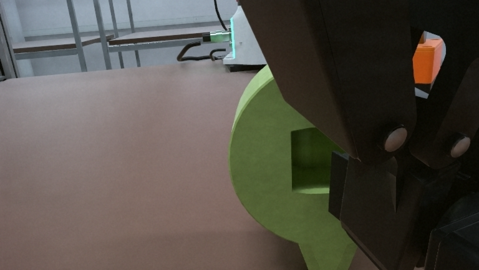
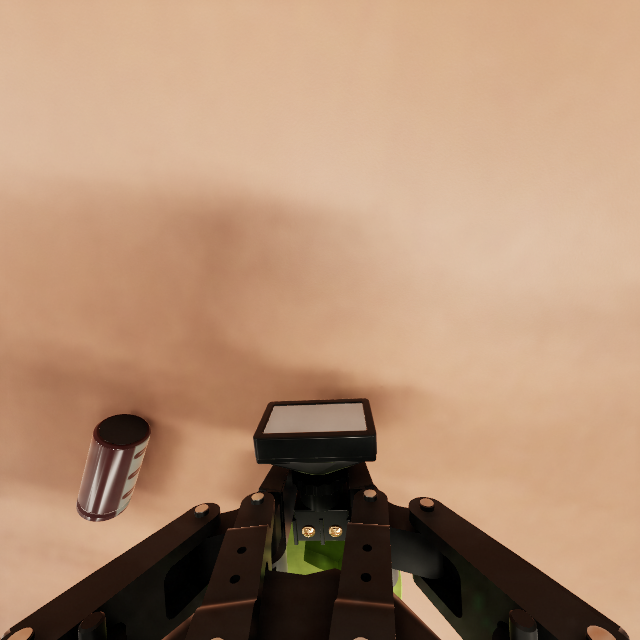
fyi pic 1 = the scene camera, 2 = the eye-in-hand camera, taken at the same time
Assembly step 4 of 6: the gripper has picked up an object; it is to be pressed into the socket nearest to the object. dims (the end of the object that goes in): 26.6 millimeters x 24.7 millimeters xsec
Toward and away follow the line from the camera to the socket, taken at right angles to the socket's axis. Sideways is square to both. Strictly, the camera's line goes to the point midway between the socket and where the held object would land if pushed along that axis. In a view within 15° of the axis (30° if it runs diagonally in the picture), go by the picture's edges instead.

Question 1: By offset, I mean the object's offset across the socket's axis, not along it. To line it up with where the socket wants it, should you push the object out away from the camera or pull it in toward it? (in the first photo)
Pull in
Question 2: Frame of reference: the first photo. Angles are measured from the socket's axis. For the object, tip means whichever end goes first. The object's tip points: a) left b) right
a
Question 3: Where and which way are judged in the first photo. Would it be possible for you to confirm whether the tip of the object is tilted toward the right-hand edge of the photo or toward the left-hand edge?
It is tilted toward the left-hand edge.
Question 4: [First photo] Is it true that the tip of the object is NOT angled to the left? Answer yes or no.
no
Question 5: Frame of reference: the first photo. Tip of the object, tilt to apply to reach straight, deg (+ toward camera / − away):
-16°
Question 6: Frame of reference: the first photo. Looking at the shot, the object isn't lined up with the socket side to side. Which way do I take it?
Left
